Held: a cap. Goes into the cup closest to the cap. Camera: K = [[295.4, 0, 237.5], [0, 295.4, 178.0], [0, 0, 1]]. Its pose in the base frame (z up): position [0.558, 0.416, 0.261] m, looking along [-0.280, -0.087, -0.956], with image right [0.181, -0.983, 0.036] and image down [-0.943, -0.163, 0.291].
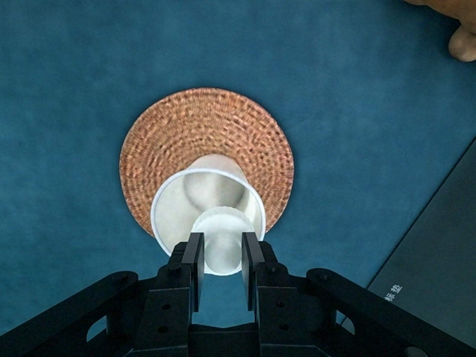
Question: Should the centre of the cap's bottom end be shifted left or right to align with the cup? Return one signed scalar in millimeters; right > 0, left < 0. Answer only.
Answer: -9.8
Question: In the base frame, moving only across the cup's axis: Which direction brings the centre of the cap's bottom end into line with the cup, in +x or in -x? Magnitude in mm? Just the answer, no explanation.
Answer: +x, 2.8 mm
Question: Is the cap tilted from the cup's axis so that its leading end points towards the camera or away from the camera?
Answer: Away
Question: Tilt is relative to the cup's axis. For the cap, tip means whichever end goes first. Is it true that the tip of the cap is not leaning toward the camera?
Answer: Yes
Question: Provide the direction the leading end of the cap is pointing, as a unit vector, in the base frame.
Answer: [-0.11, 0.00, -0.99]
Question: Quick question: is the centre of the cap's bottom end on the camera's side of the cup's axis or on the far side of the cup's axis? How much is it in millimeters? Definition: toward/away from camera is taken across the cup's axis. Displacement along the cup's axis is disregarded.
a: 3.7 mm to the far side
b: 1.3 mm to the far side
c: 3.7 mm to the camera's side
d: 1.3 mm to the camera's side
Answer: a
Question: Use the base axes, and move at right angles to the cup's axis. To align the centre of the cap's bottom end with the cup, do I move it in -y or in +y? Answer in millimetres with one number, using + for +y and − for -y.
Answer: 10.1
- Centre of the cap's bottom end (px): (222, 236)
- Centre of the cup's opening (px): (208, 224)
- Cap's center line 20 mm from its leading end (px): (223, 250)
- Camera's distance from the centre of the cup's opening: 18.9 cm
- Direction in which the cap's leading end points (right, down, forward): [-0.05, -0.18, 0.98]
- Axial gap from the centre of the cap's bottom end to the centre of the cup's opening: 8.5 mm
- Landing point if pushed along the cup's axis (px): (223, 230)
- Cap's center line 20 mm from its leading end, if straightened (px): (222, 254)
